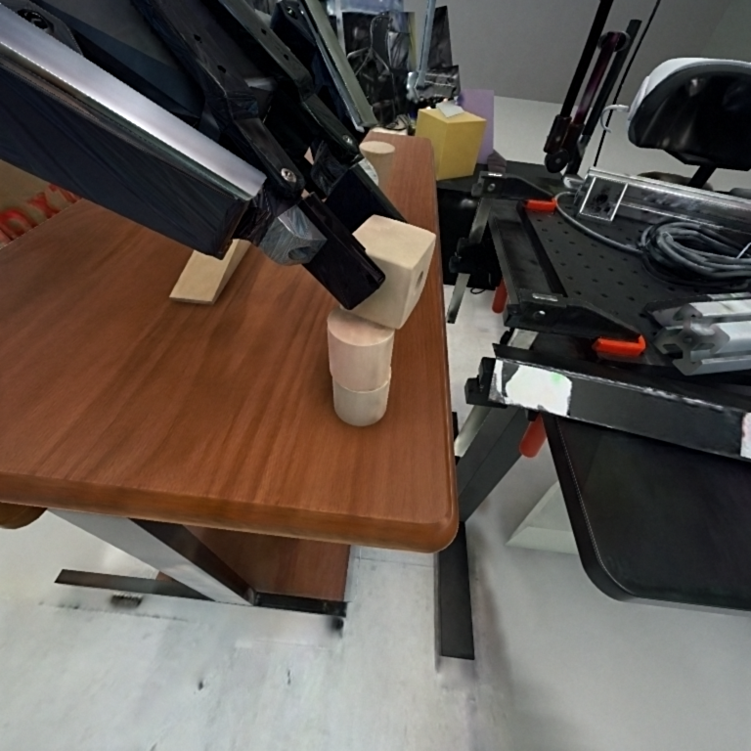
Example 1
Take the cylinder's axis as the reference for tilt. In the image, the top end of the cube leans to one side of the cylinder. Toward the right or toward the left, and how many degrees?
Toward the right, 2.1°
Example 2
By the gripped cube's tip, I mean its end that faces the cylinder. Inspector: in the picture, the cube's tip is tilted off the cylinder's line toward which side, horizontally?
Left
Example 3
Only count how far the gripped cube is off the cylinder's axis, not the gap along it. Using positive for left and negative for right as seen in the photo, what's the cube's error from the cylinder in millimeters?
-8.1 mm
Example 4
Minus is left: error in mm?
8.1 mm
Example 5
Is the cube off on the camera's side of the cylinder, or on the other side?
the other side
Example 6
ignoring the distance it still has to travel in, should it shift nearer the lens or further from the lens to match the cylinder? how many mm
nearer the lens, 11.9 mm
